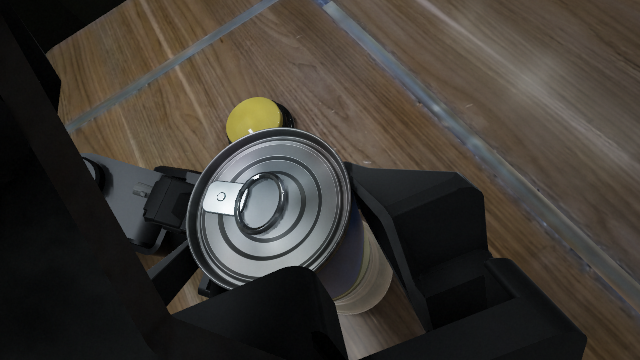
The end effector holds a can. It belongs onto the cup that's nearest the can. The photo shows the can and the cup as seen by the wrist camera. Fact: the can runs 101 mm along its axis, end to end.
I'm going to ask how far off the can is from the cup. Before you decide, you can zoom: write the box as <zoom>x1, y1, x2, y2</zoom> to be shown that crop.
<zoom>210, 150, 390, 330</zoom>
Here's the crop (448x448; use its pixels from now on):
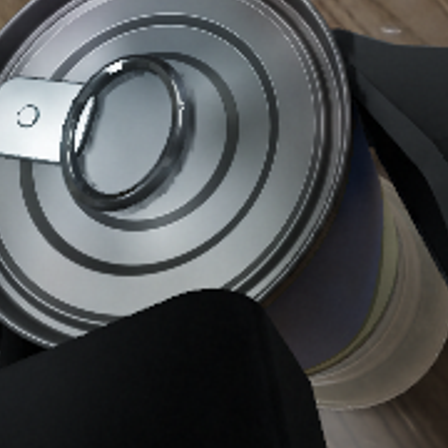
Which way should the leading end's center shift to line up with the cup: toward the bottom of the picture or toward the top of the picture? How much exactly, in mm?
Down, 2 mm
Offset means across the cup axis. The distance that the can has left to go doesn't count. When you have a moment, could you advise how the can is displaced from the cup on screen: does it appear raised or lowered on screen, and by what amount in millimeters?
Raised, 2 mm
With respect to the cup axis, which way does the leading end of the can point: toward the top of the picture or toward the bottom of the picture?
Down
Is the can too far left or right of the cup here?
left
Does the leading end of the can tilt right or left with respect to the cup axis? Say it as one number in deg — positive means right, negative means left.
1.3
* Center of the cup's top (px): (294, 261)
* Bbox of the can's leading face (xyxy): [171, 142, 399, 379]
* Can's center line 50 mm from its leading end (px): (230, 208)
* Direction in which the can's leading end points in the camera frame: [0.23, 0.41, 0.88]
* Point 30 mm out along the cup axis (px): (272, 249)
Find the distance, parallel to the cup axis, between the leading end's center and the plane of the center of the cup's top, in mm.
Can't tell exactly from nearly end-on: probably 0 to 20 mm. A side view would settle it.
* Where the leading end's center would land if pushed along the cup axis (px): (286, 255)
